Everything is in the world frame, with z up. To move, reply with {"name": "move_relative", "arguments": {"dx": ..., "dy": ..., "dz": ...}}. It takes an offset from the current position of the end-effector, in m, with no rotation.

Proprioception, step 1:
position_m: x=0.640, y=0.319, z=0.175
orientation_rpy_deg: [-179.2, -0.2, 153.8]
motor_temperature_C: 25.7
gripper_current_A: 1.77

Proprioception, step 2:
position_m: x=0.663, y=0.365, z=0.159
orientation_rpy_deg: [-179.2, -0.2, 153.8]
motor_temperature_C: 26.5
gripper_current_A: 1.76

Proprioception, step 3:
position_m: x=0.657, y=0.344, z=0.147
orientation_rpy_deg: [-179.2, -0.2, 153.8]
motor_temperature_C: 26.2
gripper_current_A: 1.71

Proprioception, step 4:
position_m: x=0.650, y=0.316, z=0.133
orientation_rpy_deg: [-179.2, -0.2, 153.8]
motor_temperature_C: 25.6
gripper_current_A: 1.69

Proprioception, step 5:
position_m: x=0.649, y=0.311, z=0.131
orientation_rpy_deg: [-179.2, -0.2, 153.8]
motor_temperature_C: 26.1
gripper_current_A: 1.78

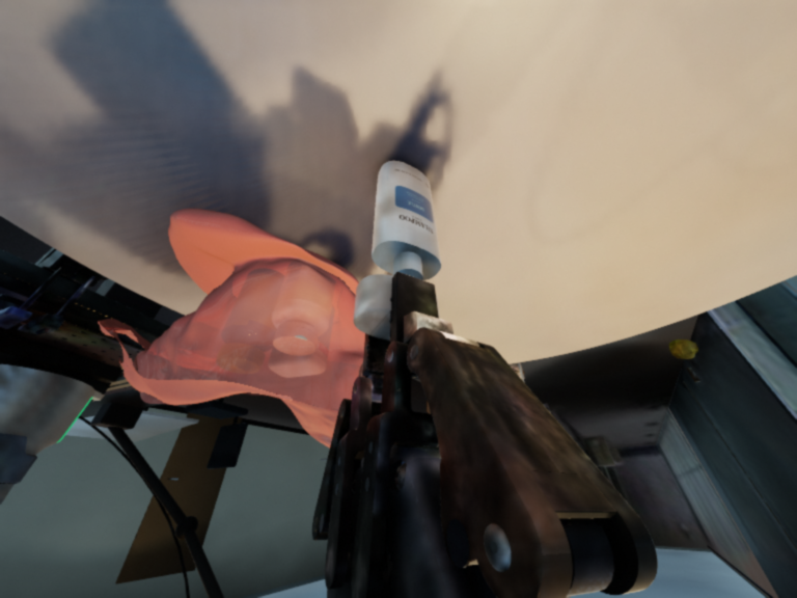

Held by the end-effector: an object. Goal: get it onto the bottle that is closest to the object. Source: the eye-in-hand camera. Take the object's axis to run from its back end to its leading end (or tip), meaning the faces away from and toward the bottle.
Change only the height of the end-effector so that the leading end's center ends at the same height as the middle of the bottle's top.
{"name": "move_relative", "arguments": {"dx": 0.000, "dy": 0.000, "dz": -0.017}}
